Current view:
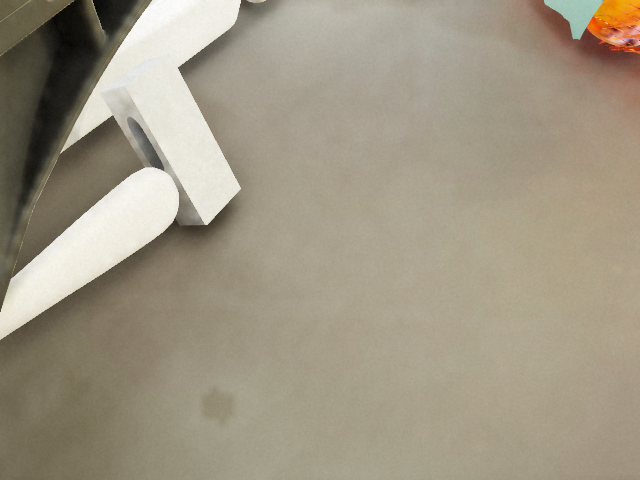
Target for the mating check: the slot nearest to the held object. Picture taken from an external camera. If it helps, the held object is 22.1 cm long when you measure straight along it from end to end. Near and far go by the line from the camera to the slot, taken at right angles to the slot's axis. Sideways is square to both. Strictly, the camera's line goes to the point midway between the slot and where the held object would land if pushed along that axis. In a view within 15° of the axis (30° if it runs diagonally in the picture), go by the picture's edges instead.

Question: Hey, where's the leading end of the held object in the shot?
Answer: (173, 184)
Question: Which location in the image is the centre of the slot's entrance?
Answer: (146, 146)
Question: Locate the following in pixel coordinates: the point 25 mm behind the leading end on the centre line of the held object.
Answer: (120, 224)
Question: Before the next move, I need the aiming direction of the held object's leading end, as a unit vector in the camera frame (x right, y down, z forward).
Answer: [0.49, -0.55, 0.67]
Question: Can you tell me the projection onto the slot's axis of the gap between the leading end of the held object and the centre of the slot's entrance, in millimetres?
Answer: 0.7
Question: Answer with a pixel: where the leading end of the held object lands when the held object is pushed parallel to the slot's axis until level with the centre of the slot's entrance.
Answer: (174, 182)
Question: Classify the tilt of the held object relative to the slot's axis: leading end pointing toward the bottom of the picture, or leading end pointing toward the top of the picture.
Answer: down
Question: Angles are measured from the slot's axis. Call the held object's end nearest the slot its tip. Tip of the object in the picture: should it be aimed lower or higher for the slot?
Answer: higher
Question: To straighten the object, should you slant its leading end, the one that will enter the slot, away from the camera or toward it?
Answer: toward
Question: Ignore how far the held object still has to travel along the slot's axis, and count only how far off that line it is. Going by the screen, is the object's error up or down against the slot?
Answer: The error is down on the screen.
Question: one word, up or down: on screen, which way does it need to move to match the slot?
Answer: up
